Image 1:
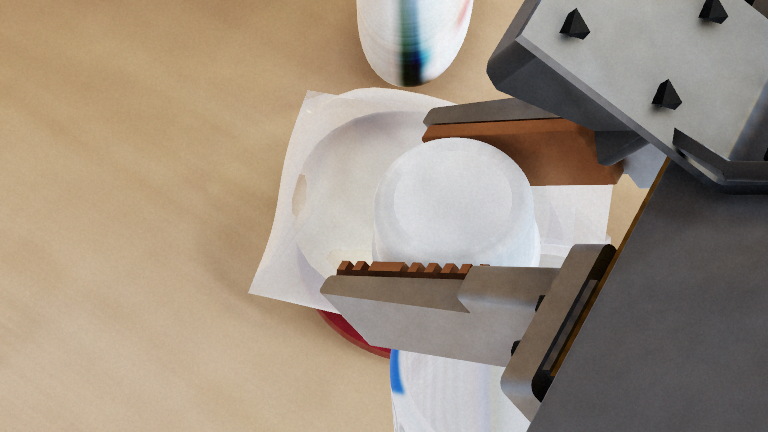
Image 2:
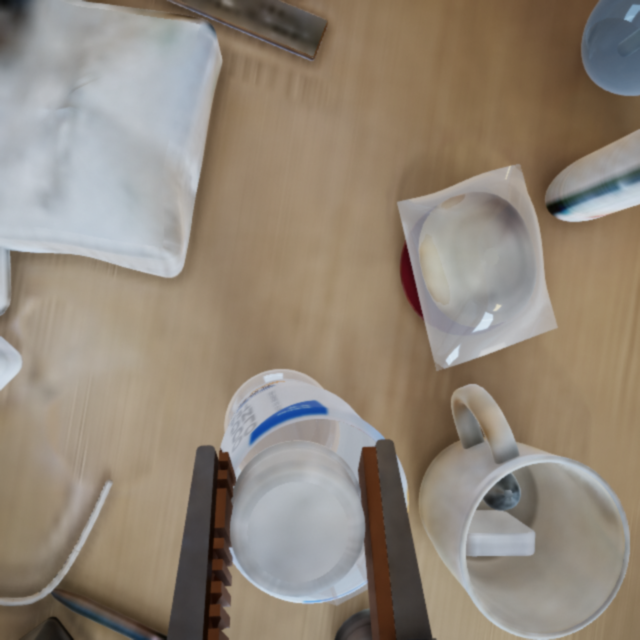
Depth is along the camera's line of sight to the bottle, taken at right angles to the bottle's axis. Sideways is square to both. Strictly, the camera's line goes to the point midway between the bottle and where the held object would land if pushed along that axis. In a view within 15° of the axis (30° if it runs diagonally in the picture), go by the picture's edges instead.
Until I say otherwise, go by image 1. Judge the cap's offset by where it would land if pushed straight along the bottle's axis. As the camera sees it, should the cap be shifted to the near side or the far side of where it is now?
the far side
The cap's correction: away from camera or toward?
Away from the camera.
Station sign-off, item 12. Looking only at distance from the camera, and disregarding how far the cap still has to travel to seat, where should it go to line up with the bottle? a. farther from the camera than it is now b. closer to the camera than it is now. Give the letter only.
a
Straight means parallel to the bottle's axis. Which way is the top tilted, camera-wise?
Toward the camera.
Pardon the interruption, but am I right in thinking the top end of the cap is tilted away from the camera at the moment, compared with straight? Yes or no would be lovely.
No
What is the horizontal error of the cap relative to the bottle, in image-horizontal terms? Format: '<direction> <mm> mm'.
left 16 mm
